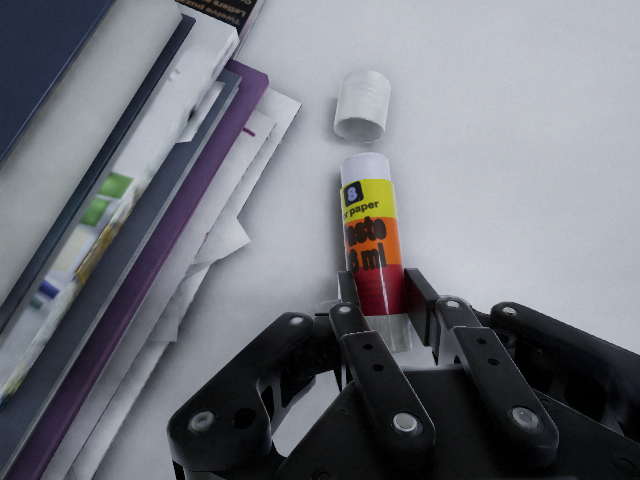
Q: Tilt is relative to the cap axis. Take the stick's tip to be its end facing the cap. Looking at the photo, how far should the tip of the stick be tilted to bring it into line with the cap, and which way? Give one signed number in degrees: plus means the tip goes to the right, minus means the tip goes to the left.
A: 13°
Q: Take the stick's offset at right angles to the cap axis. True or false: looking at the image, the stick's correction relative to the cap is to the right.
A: False
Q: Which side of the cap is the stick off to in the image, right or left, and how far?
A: Right, 5.6 mm
